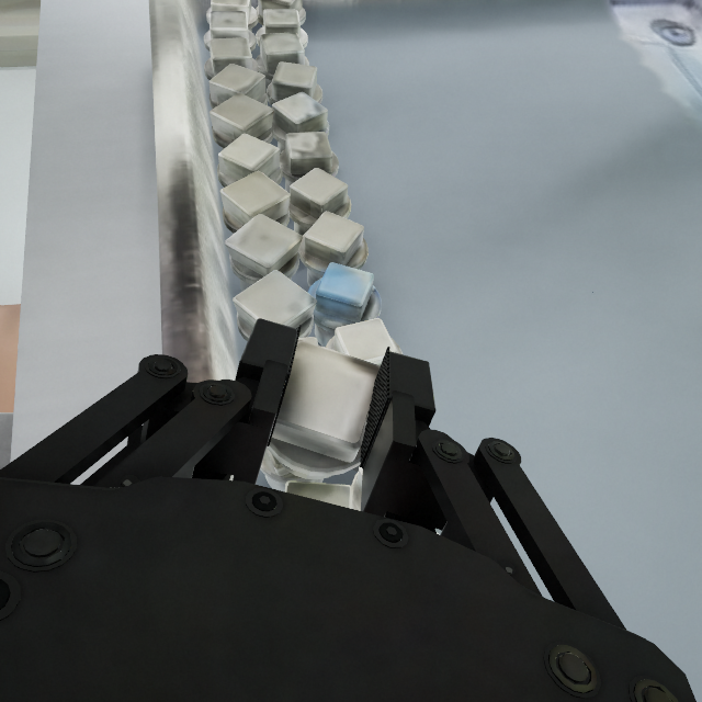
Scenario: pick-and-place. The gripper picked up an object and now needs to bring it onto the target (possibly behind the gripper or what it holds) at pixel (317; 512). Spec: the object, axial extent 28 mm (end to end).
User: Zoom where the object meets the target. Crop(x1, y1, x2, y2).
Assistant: crop(190, 330, 460, 600)
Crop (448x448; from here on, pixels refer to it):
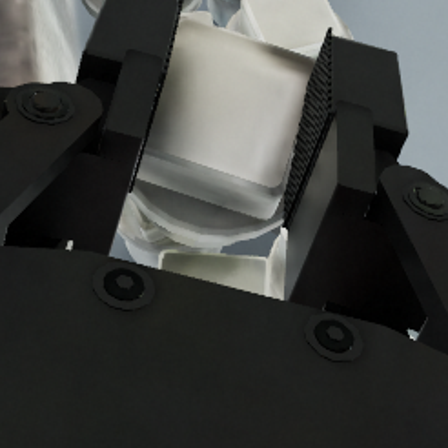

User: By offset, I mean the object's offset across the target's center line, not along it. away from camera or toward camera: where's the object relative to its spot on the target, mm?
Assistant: away from camera, 5 mm

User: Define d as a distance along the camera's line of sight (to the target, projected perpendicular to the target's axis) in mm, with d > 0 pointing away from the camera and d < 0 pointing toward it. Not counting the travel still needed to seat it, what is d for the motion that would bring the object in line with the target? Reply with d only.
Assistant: -5

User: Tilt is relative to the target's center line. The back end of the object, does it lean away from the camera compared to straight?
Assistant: No

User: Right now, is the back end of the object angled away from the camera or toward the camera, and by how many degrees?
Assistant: Toward the camera, 9 degrees
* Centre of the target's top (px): [212, 302]
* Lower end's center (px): [204, 183]
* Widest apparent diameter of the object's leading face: 138 px
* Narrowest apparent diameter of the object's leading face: 129 px
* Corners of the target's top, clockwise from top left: [160, 246], [271, 254], [266, 361], [148, 353]
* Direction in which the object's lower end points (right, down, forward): [-0.15, 0.47, 0.87]
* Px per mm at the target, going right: 6.2
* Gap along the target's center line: 29 mm
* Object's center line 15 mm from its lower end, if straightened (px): [208, 126]
